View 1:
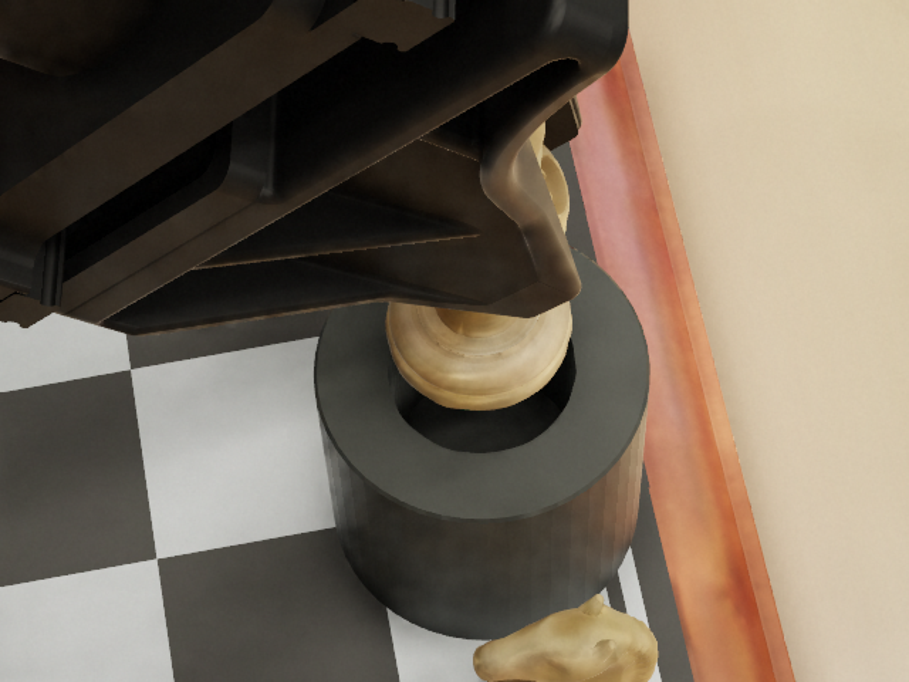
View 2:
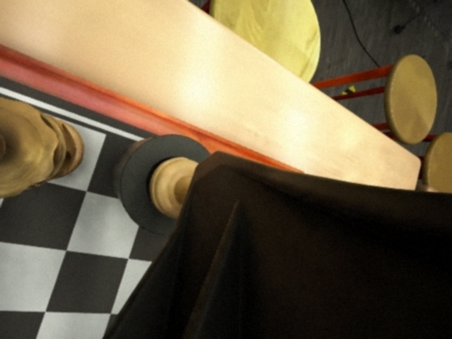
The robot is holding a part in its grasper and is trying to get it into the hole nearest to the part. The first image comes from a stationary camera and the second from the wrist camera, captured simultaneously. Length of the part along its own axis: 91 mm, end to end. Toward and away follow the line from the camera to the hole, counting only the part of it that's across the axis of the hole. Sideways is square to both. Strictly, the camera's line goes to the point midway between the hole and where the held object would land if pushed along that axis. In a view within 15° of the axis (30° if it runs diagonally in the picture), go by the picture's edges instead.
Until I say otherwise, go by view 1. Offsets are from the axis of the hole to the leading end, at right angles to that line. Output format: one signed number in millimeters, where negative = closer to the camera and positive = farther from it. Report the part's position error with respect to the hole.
1.6

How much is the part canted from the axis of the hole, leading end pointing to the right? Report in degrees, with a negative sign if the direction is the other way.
-1

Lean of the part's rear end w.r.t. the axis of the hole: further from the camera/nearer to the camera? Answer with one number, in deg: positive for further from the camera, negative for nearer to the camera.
-5
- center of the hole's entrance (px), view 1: (481, 367)
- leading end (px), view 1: (478, 327)
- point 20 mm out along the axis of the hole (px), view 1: (479, 310)
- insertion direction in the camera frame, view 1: [0.02, 0.46, 0.89]
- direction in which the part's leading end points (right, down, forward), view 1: [0.00, 0.39, 0.92]
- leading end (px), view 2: (178, 187)
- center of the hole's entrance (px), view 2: (174, 185)
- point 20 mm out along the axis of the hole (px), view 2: (186, 190)
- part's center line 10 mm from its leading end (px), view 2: (186, 190)
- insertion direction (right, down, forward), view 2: [-0.47, -0.06, 0.88]
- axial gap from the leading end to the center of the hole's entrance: 11.4 mm
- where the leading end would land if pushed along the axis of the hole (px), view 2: (172, 184)
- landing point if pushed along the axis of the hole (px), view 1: (479, 359)

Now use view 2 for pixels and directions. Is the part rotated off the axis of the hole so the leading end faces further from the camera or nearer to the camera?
nearer

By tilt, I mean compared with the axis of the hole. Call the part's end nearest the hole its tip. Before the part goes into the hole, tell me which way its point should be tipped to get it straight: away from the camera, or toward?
Away
